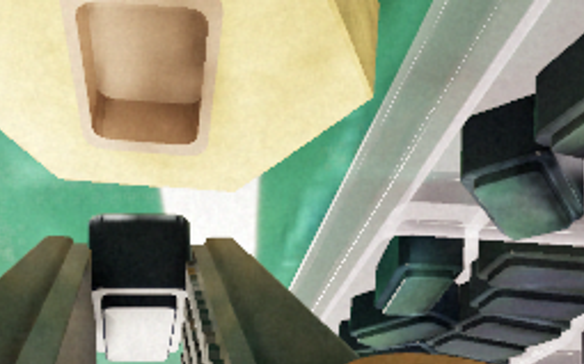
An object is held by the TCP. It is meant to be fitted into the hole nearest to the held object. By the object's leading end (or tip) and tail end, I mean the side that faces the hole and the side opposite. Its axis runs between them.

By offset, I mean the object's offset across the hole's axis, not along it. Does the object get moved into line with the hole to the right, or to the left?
left
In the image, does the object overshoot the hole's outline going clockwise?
Yes.
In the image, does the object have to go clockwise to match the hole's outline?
No.
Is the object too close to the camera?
No.
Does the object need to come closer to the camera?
Yes.
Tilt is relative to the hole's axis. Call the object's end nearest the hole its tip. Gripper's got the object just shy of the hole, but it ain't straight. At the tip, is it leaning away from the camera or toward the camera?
Away
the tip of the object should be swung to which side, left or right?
right
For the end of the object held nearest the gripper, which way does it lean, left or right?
right
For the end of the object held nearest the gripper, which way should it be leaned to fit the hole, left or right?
left
